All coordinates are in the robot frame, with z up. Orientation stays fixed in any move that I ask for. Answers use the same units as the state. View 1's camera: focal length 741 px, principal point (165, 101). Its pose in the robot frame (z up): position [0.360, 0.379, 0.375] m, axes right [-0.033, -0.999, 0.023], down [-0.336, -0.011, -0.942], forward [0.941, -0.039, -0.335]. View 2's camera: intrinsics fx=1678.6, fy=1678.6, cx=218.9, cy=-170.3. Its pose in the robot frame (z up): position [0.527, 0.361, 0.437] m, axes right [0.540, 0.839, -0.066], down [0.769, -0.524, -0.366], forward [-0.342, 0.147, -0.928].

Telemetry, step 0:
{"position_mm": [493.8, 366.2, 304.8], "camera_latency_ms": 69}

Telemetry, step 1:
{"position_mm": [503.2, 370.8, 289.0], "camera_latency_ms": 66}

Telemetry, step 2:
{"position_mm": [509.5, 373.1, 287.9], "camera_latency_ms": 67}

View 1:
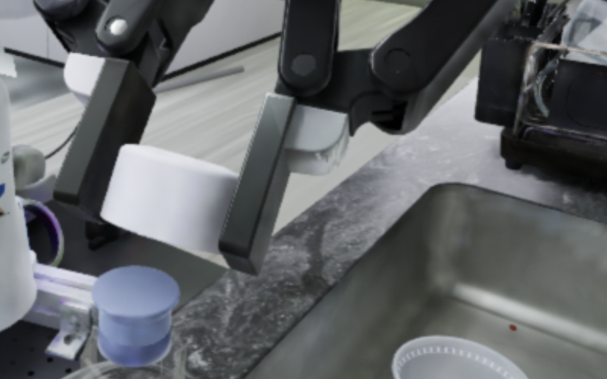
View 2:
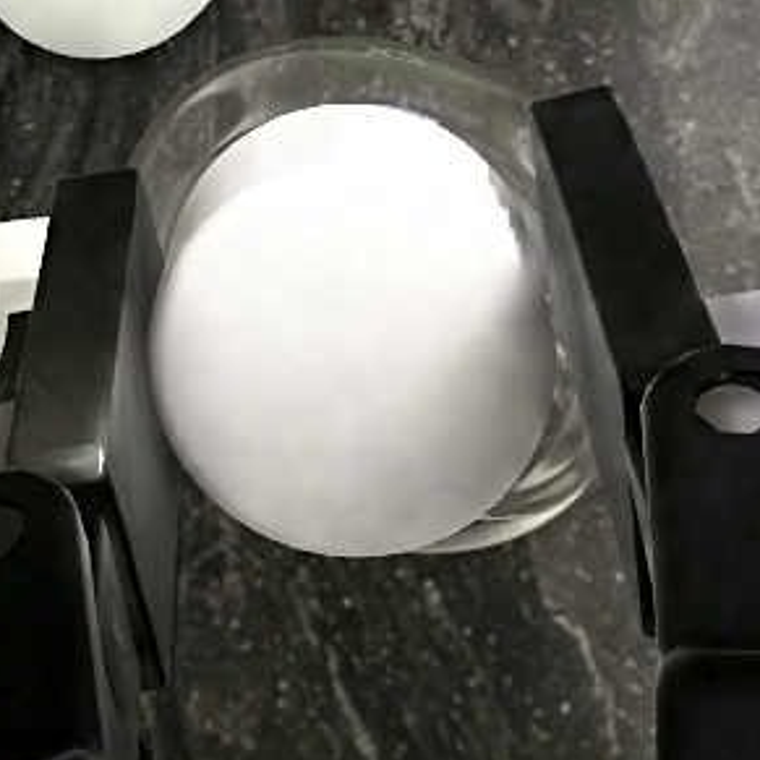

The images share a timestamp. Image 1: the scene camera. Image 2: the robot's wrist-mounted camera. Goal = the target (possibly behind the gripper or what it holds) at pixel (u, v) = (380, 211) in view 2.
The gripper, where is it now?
[509.5, 373.1, 287.9]

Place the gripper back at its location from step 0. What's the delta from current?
[-15.7, -6.9, 16.9]

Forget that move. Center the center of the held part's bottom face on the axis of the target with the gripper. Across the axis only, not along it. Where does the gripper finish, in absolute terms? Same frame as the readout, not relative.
[504.4, 380.0, 287.9]
